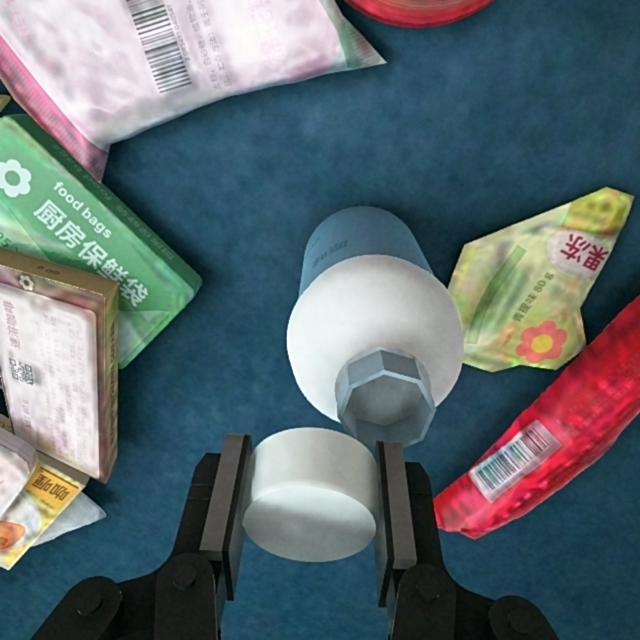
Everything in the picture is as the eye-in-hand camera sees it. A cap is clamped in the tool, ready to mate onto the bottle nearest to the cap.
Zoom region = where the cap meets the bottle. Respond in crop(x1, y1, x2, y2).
crop(210, 230, 550, 570)
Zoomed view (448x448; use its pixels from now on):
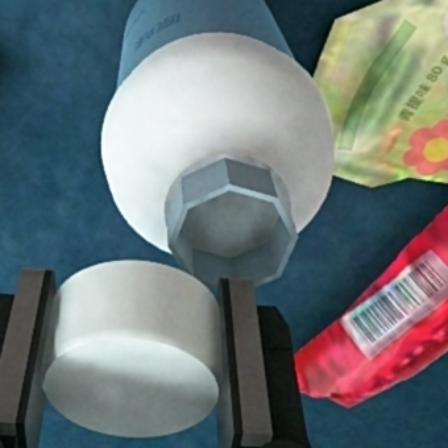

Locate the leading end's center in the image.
(135, 316)

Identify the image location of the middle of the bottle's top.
(232, 241)

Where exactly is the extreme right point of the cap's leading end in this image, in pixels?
(220, 316)

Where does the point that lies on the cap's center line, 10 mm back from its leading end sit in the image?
(133, 357)

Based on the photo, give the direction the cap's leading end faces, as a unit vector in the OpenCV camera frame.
[0.05, -0.61, 0.79]

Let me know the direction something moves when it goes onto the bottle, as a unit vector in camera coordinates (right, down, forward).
[0.02, -0.39, 0.92]

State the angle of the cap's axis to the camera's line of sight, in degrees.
53

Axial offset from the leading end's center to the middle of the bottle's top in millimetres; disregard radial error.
20 mm

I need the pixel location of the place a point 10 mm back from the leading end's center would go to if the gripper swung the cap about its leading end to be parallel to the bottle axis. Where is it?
(134, 348)

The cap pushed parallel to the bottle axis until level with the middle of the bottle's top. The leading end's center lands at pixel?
(138, 263)

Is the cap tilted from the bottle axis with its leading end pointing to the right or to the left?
Right

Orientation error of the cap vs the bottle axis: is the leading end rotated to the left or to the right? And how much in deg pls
3° right

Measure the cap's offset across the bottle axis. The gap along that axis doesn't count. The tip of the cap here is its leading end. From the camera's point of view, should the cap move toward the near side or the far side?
Toward the near side.

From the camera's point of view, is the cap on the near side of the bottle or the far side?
The far side.

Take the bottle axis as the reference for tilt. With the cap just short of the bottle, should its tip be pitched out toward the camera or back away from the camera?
Back away from the camera

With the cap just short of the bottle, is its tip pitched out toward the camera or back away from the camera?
Out toward the camera
